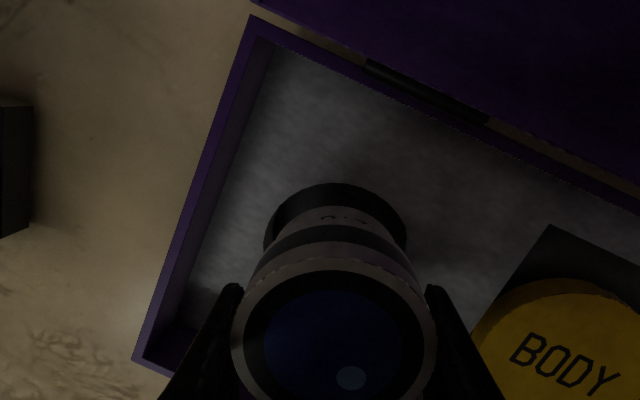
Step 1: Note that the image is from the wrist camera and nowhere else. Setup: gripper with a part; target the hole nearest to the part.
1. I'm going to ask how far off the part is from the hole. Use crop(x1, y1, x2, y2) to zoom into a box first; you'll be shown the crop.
crop(150, 120, 410, 380)
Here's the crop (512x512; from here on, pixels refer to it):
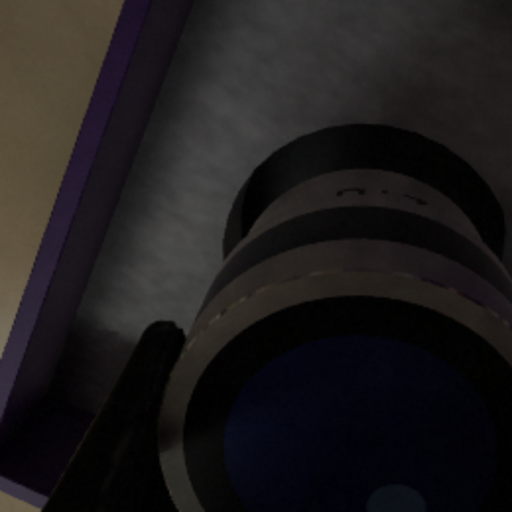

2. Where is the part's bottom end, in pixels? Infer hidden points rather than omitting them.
[363, 288]

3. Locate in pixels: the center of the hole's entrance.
[365, 264]

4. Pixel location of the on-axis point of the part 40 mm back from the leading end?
[360, 424]

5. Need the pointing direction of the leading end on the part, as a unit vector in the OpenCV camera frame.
[0.05, -0.30, 0.95]

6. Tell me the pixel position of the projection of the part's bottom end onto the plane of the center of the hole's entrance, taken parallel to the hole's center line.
[365, 276]

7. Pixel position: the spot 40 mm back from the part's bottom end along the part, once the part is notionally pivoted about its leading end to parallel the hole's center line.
[341, 420]

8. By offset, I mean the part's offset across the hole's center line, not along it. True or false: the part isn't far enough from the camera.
False

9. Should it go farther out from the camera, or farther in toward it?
Farther in toward the camera, 2.6 mm.

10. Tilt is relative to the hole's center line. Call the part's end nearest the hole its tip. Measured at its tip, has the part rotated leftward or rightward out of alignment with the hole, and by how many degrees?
Leftward, 4°

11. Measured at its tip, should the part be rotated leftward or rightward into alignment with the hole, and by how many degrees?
Rightward, 4°

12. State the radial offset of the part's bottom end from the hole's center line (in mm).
2.6 mm
